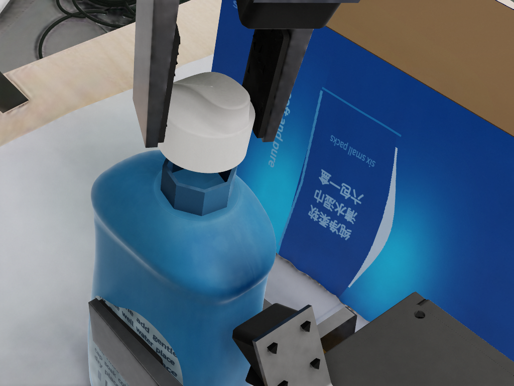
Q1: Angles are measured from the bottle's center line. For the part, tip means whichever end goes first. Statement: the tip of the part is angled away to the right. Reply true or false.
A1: false
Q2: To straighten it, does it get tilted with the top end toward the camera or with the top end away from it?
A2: Top toward
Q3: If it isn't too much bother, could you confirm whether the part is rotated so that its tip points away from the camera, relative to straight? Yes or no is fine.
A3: No
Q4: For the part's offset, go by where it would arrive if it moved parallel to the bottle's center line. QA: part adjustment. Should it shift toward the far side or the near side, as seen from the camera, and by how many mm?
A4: Near side, 2.8 mm
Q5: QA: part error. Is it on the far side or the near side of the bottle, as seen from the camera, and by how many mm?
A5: Far side, 2.8 mm
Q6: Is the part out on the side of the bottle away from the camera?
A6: Yes
